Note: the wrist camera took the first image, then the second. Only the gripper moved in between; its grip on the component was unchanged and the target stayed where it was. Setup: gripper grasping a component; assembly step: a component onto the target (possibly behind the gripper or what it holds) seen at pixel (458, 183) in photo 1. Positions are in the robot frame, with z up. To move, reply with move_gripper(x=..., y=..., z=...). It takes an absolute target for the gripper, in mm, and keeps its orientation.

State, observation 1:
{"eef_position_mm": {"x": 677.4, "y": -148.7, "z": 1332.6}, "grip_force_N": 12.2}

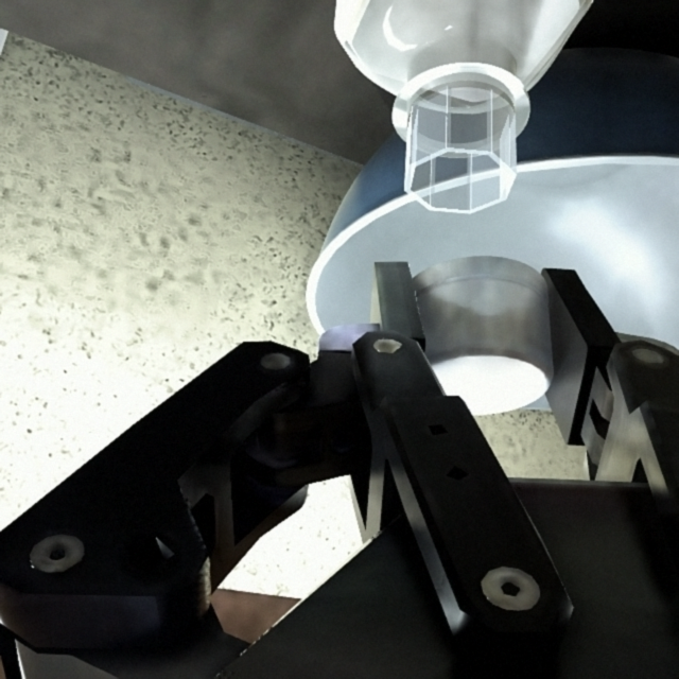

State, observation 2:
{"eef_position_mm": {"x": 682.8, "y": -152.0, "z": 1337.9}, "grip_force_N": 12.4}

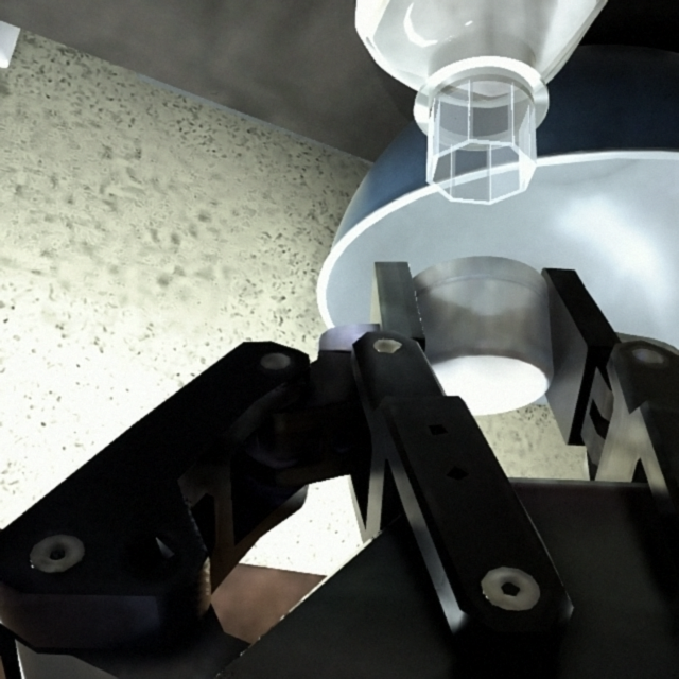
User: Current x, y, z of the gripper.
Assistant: {"x": 682.8, "y": -152.0, "z": 1337.9}

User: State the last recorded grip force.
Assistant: 12.4 N
